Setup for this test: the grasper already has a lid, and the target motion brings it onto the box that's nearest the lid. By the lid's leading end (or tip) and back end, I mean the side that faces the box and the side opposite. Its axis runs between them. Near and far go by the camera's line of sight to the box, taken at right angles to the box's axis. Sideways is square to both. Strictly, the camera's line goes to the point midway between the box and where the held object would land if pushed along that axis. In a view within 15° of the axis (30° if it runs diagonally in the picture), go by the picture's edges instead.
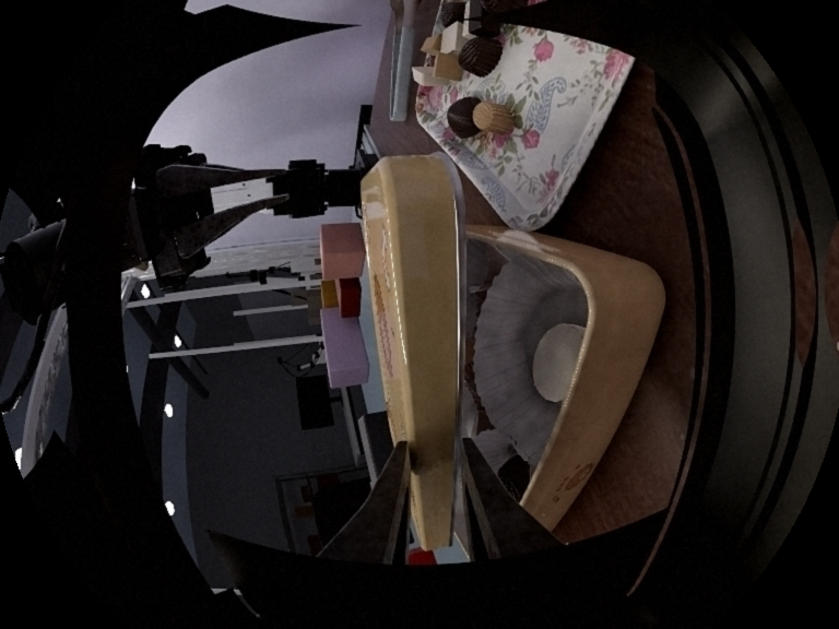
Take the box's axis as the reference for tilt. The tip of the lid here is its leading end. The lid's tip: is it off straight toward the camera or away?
Toward, by 9°.
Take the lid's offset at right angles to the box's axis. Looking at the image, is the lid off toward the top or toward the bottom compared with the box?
It's off toward the top of the image.
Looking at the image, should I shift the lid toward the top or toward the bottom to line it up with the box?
Shift it toward the bottom of the image.
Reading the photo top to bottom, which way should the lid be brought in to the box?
Toward the bottom
